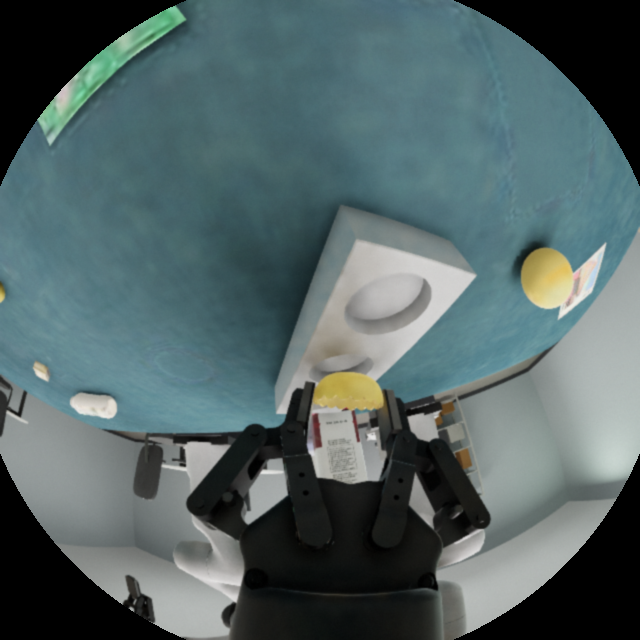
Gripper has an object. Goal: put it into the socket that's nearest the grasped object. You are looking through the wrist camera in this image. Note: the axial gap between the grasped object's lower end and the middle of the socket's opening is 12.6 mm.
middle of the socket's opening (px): (341, 370)
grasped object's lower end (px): (349, 376)
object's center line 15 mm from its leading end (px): (348, 398)
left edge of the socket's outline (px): (309, 376)
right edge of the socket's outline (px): (373, 364)
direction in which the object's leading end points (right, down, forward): [0.11, -0.87, 0.47]
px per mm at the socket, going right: 1.3
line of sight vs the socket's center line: 65 deg
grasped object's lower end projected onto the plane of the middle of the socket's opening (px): (346, 361)
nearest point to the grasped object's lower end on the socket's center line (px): (344, 385)
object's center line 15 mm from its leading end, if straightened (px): (354, 397)

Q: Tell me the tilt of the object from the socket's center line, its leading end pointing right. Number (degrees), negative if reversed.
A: 15

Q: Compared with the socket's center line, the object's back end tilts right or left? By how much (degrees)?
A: left, 15 deg

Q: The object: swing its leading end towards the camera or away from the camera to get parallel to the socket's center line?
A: away

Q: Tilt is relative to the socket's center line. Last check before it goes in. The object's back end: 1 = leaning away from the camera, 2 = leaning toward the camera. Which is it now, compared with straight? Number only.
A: 1

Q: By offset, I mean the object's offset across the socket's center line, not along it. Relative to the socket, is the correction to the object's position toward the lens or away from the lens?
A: Away from the lens

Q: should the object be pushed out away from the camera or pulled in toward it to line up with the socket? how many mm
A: pushed out away from the camera, 14.7 mm
